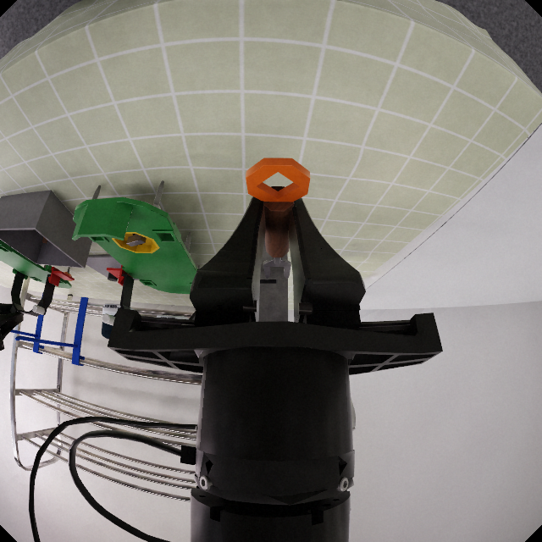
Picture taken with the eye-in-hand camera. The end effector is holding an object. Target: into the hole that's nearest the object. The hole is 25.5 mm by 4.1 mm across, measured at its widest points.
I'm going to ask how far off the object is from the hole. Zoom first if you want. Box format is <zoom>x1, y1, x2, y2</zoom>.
<zoom>230, 200, 330, 300</zoom>
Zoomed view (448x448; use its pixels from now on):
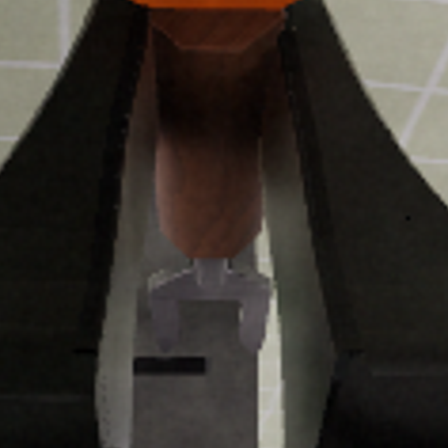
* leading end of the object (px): (209, 349)
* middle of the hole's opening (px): (149, 365)
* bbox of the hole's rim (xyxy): [93, 357, 205, 374]
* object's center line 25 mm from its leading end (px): (210, 311)
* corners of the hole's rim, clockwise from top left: (94, 357), (205, 357), (205, 374), (93, 374)
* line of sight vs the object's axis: 18.0 degrees
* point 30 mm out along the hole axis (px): (139, 319)
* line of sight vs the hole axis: 18.4 degrees
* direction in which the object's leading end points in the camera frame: [0.02, 0.33, 0.94]
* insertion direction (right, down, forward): [0.04, 0.35, 0.94]

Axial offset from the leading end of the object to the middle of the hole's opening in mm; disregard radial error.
Hard to tell from this far: about 0 to 12 mm. A closer look would settle it.
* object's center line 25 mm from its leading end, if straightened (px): (207, 310)
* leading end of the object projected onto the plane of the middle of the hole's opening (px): (209, 351)

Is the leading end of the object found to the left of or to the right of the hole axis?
right

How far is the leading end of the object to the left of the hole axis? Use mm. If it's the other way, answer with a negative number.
-14.0

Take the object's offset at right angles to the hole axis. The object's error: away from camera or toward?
Away from the camera.

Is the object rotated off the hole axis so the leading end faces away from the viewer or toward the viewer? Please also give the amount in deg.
away, 1.0 degrees
